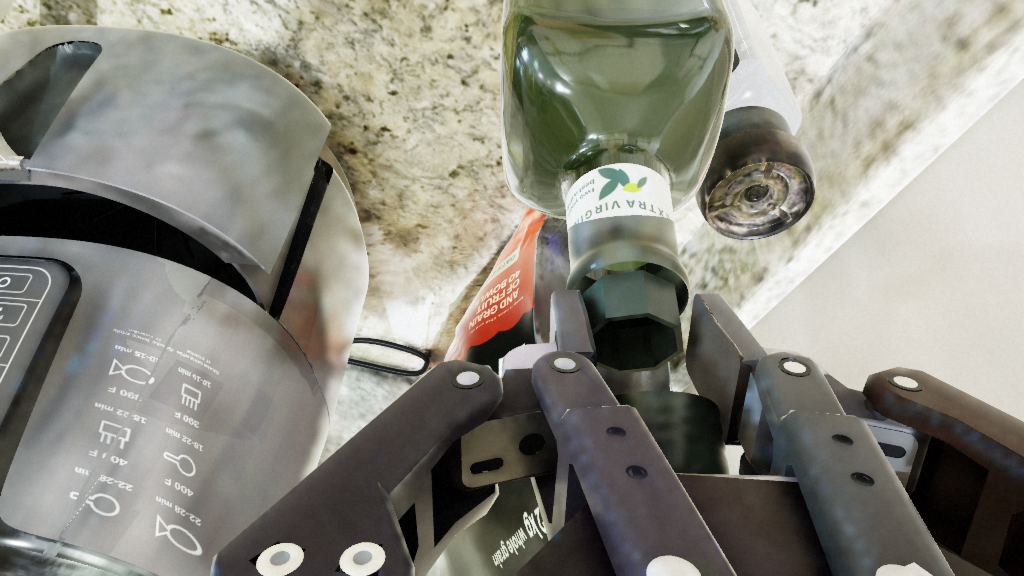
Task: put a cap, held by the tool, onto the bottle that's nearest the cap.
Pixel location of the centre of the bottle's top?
(632, 345)
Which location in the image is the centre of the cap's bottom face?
(648, 415)
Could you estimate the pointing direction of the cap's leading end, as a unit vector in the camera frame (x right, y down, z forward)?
[0.01, -0.87, 0.50]
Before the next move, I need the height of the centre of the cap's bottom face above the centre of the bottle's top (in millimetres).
19.6 mm
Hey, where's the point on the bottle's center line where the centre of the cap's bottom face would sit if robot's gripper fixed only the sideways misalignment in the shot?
(640, 415)
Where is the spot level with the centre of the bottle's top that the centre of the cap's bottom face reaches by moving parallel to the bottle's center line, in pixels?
(640, 344)
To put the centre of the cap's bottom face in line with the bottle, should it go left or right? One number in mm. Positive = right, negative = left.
-1.8
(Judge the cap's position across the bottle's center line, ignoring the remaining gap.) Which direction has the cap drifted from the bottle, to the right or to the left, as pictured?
It has drifted to the right.
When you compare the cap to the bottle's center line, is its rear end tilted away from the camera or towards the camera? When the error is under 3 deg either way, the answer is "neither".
away
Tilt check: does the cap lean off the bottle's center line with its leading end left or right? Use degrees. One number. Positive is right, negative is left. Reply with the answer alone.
0.9
